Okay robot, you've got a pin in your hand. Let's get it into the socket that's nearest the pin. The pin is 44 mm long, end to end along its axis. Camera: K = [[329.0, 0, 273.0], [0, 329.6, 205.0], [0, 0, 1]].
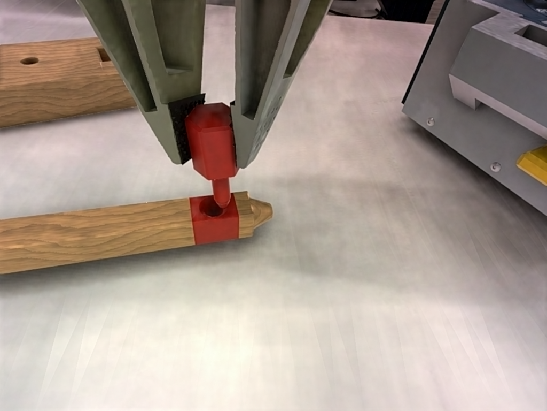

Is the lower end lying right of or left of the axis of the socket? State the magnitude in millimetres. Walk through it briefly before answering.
Lower end at [223, 205], socket at [213, 206]
Gap along the axis ≈ 3.3 mm
Pushed straight in, it lands at [223, 210]
Its miss has a component of 9.7 px right
Scale that way ≈ 2.31 px/mm
Offset = 9.7 / 2.31 = 4.2 mm
Answer: right, 4.2 mm
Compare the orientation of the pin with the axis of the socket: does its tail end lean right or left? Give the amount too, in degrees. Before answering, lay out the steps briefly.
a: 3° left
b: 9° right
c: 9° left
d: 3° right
Lower end at [223, 205]
30 mm back along its center line: [216, 149]
If it were straight, that would be at [221, 149]
The difference has a component of 5.0 px left
At about 2.78 px/mm, that's 5.0 / 2.78 = 1.8 mm
Its tail end leans asin(1.8 / 30) = 3° that way, so its lower end points right
Answer: a
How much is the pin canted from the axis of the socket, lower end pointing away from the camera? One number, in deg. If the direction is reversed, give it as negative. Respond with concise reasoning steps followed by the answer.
If it were straight, the pin would be seen about 43° from end-on
It's seen about 44° from end-on
Its tail end leans 44 - 43 = 1° away from the camera, so its lower end points towards the camera
Answer: -1
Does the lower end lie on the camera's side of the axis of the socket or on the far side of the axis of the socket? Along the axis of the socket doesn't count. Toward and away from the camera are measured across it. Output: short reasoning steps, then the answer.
Lower end at [223, 205], socket at [213, 206]
Gap along the axis ≈ 3.3 mm
Pushed straight in, it lands at [223, 210]
Its miss has a component of 5.0 px towards the camera
Scale that way ≈ 1.68 px/mm
Offset = 5.0 / 1.68 = 3.0 mm
Answer: camera's side
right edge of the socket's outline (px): [226, 205]
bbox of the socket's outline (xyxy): [200, 197, 226, 216]
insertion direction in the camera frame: [-0.09, 0.68, 0.73]
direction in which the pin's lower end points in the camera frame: [-0.03, 0.69, 0.72]
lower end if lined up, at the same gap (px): [213, 201]
